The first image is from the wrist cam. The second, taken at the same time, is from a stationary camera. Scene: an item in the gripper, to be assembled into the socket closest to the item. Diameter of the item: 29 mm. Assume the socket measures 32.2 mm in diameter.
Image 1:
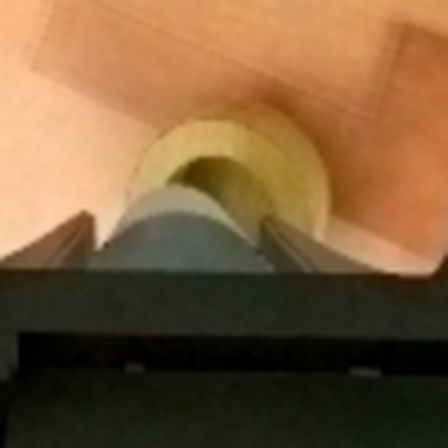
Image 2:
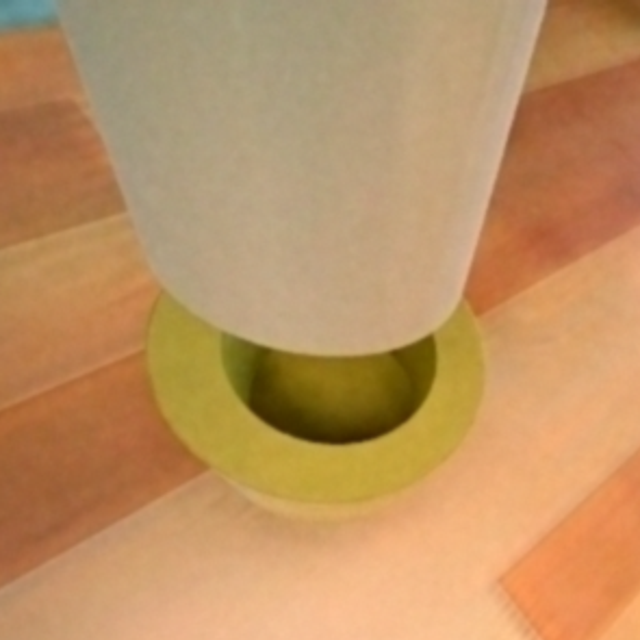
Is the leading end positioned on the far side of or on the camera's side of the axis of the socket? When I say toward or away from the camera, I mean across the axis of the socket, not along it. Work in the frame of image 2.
camera's side
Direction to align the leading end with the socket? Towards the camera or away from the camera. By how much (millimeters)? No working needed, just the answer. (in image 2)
2.7 mm away
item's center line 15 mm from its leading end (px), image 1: (175, 264)
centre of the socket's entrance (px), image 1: (216, 222)
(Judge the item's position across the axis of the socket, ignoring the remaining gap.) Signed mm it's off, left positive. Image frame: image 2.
1.6 mm
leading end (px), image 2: (323, 249)
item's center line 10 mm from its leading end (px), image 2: (322, 152)
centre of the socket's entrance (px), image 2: (337, 348)
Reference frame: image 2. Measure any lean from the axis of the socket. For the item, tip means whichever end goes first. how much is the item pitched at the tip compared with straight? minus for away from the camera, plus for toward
+17°
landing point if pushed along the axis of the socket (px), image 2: (326, 363)
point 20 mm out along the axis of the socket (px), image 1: (199, 243)
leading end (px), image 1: (175, 256)
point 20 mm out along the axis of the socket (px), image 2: (339, 282)
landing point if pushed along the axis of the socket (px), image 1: (204, 222)
